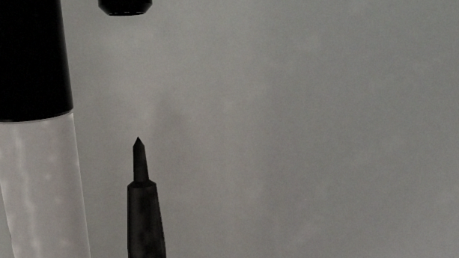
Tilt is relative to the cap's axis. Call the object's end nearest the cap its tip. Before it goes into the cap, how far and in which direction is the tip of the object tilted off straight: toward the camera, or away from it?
10.0° away from the camera
